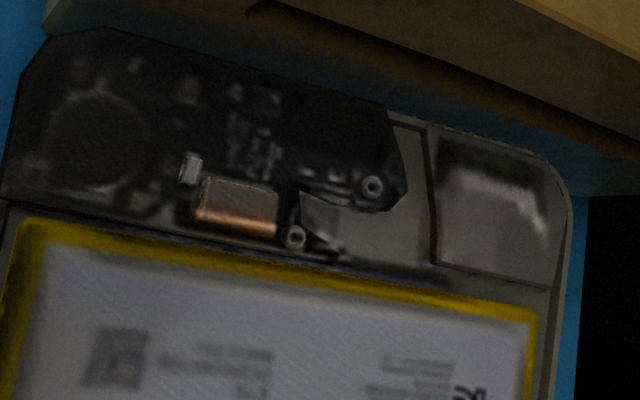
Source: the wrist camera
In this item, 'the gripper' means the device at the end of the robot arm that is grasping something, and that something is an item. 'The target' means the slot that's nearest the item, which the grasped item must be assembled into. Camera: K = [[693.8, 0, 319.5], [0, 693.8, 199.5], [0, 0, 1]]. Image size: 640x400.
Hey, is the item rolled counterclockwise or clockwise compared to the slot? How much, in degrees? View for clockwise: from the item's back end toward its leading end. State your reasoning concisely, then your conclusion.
Across its leading end, its midline runs from [85, 20] to [547, 156]
Matched to the slot, that would run from [93, 6] to [520, 160]
So it's rolled about 10° counterclockwise
So: counterclockwise, 10°

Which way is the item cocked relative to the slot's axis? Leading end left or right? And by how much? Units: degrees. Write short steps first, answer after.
Leading end at [345, 97]
30 mm back along its center line: [304, 329]
If it were straight, that would be at [308, 330]
The difference has a component of 3.4 px left
At about 8.04 px/mm, that's 3.4 / 8.04 = 0.4 mm
Its back end leans asin(0.4 / 30) = 1° that way, so its leading end points right
So: right, 1°

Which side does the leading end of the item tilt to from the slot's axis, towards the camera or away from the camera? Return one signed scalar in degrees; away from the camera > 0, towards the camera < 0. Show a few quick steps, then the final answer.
Leading end at [345, 97]
30 mm back along its center line: [304, 329]
If it were straight, that would be at [308, 330]
The difference has a component of 0.6 px towards the camera
At about 1.16 px/mm, that's 0.6 / 1.16 = 0.5 mm
Its back end leans asin(0.5 / 30) = 1° that way, so its leading end points away from the camera
So: 1

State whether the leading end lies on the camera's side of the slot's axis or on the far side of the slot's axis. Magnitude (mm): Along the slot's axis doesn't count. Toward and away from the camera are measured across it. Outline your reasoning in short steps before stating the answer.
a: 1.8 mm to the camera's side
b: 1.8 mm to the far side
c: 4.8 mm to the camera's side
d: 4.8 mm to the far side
Leading end at [345, 97], slot at [518, 106]
Gap along the axis ≈ 2.9 mm
Pushed straight in, it lands at [349, 75]
Its miss has a component of 11.1 px towards the camera
Scale that way ≈ 2.32 px/mm
Offset = 11.1 / 2.32 = 4.8 mm
So: c
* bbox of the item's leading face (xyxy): [86, 16, 542, 157]
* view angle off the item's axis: 73°
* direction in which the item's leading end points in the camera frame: [0.17, -0.97, 0.14]
